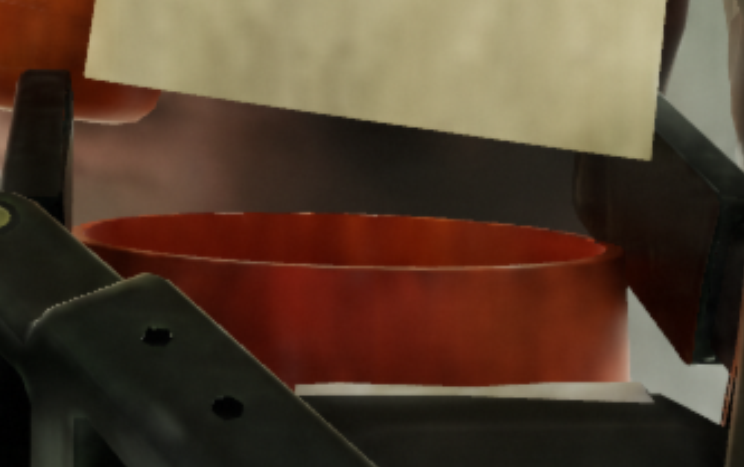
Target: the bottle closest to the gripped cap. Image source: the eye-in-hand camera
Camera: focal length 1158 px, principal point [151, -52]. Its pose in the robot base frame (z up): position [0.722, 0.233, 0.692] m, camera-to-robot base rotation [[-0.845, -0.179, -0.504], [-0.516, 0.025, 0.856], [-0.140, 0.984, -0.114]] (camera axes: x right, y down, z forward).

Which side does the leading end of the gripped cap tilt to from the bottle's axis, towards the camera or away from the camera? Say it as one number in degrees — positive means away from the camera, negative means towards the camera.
0.4

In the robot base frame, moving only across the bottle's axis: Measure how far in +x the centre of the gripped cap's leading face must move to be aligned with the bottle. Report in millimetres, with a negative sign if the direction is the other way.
11

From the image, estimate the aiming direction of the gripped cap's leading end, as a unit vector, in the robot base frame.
[0.09, 0.09, -0.99]

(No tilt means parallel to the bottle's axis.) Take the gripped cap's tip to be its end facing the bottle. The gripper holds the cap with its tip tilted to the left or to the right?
The tip is tilted to the left.

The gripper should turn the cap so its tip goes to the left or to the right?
So the tip goes to the right.

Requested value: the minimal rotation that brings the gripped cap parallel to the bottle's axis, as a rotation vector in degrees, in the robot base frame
[-5, 5, 0]

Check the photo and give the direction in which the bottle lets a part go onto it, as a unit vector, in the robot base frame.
[0.00, 0.00, -1.00]
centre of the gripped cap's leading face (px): [335, 233]
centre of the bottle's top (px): [357, 117]
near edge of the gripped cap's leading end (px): [329, 267]
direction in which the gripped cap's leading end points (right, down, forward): [0.02, -0.99, 0.14]
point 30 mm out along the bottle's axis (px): [327, 364]
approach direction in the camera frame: [0.14, -0.98, 0.11]
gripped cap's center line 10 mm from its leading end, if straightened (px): [326, 307]
